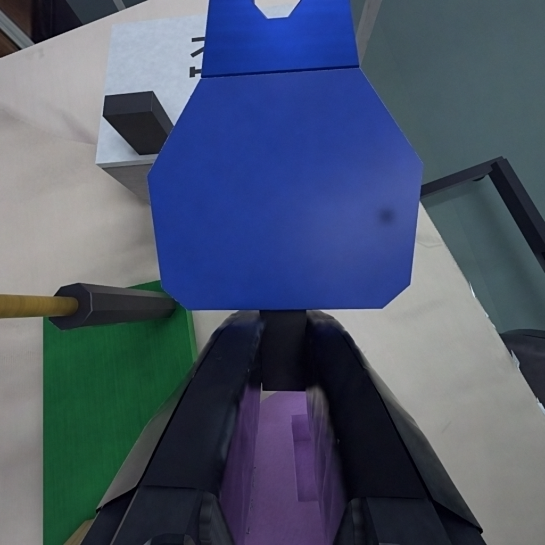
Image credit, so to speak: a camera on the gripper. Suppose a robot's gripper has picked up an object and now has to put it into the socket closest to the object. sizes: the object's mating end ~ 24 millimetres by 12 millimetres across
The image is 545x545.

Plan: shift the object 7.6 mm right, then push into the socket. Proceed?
Not yet. Tilt the object's rear end 5° left, pivoting on its leading end. Then make that move, and guide it straight in.
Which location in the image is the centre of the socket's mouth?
[314, 448]
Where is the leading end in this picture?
[283, 363]
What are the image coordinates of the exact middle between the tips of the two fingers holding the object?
[282, 310]
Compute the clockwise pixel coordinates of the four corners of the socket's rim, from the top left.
[290, 415], [326, 412], [350, 498], [296, 501]
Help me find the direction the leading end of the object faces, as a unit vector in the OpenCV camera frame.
[0.03, 0.98, 0.18]
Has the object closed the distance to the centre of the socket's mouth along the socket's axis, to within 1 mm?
no
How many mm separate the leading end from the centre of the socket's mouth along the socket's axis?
33.8 mm
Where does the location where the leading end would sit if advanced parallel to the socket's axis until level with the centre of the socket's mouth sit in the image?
[293, 446]
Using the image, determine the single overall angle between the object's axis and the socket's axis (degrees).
5
